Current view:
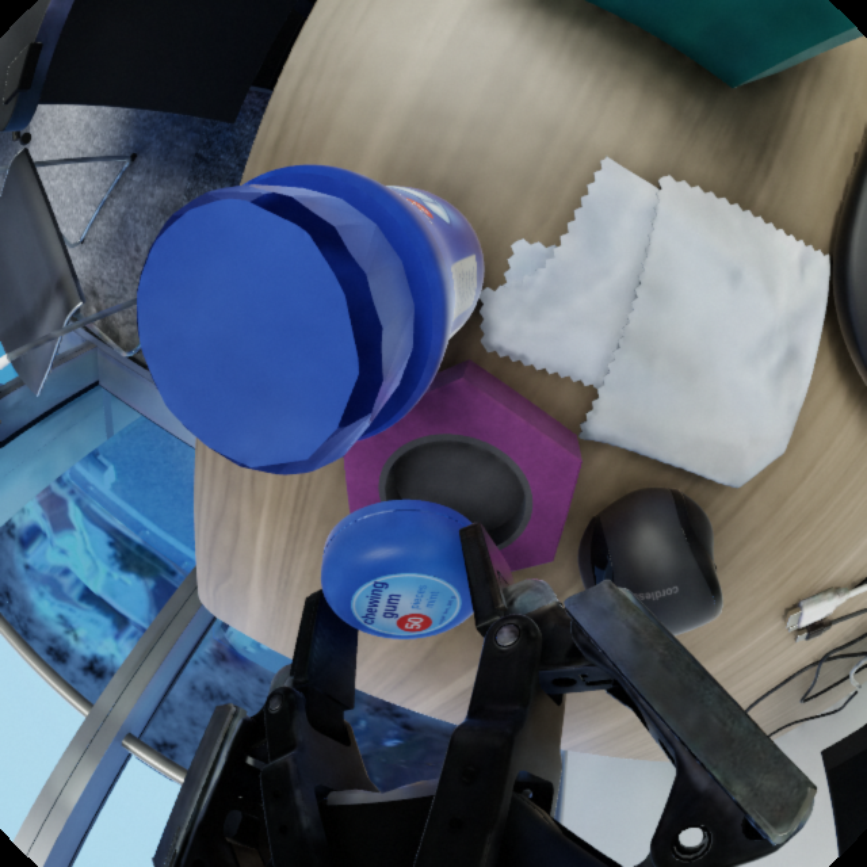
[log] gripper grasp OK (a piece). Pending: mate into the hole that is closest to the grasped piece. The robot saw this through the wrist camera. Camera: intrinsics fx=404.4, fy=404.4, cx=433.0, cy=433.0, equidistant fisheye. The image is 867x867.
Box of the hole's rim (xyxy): [385, 441, 525, 553]
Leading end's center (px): [404, 558]
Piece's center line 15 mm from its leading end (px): [406, 592]
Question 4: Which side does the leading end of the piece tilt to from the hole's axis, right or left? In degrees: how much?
16° left
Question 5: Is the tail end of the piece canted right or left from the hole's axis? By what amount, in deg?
16° right
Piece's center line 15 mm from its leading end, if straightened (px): [392, 591]
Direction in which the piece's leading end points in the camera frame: [-0.08, -0.49, 0.87]
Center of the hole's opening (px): [453, 502]
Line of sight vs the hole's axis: 40°
